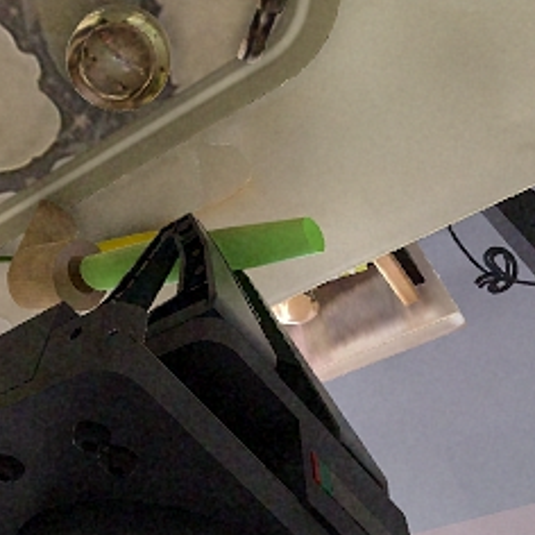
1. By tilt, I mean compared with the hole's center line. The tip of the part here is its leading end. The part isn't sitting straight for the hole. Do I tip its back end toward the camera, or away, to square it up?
Away

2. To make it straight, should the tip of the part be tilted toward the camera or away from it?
The tip should be tilted 3° toward the camera.

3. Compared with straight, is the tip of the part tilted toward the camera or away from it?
The tip is tilted 3° away from the camera.

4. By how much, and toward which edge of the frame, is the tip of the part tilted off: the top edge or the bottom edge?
3° toward the bottom edge

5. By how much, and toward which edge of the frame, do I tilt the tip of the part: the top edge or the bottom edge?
3° toward the top edge

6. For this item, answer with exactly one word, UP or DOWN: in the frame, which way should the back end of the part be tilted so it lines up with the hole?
DOWN
